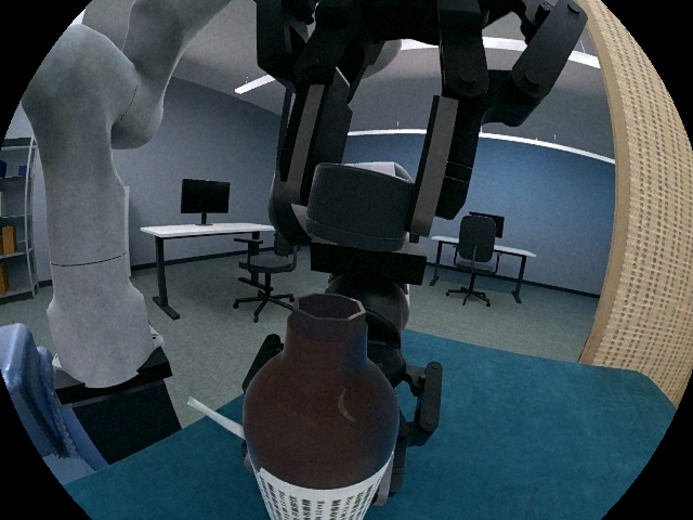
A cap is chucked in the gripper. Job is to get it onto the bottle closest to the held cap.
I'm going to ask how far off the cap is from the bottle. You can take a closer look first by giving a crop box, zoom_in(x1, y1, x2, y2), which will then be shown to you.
zoom_in(200, 170, 420, 390)
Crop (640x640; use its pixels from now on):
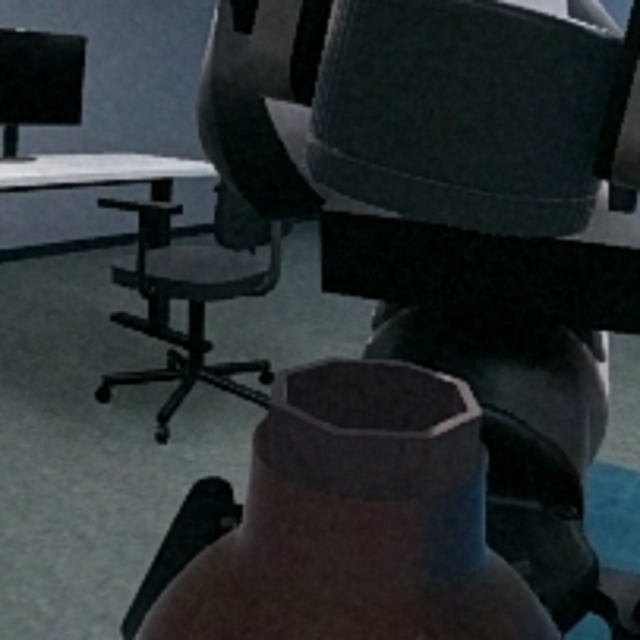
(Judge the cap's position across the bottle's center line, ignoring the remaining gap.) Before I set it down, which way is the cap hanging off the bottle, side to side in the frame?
Right
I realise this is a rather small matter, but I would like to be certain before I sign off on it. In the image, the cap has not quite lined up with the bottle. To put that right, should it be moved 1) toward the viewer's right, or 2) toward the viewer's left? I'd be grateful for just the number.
2
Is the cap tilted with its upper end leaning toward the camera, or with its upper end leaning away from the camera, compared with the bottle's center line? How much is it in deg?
7° toward
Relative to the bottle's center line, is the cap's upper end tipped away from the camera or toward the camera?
toward
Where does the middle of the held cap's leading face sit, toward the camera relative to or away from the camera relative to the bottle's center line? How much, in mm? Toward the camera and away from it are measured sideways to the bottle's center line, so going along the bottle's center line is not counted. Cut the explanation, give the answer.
2.2 mm toward
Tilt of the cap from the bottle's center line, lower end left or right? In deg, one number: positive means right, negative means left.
-7
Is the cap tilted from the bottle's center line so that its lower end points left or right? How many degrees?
7° left
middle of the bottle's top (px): (372,392)
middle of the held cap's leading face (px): (447,190)
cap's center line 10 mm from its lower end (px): (468,94)
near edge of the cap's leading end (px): (448,228)
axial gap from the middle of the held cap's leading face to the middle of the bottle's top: 23.2 mm
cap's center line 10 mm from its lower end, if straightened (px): (456,92)
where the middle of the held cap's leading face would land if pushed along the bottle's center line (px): (426,404)
